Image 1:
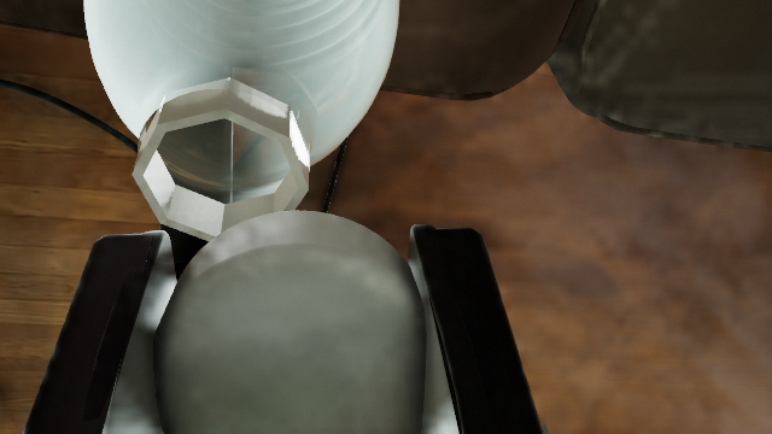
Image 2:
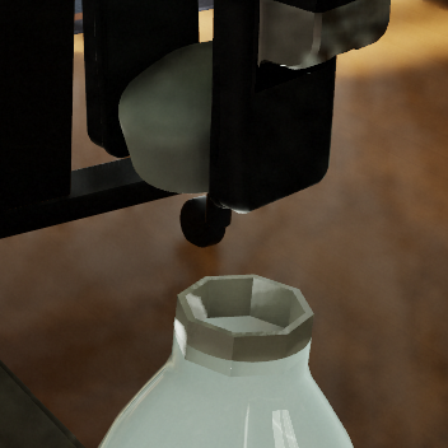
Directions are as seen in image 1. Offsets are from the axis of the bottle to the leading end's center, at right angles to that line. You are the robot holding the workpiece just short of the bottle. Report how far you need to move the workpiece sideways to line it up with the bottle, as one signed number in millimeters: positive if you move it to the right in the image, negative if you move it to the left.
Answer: -11.0 mm
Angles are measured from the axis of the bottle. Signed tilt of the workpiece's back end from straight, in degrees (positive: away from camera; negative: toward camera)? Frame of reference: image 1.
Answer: -22°
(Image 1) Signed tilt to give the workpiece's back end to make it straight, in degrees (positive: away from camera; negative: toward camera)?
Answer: +22°
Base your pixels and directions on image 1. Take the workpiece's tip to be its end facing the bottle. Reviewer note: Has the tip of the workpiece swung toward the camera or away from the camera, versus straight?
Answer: The tip has swung 22° away from the camera.
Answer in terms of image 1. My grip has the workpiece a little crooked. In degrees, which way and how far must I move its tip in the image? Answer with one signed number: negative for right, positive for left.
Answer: 3°
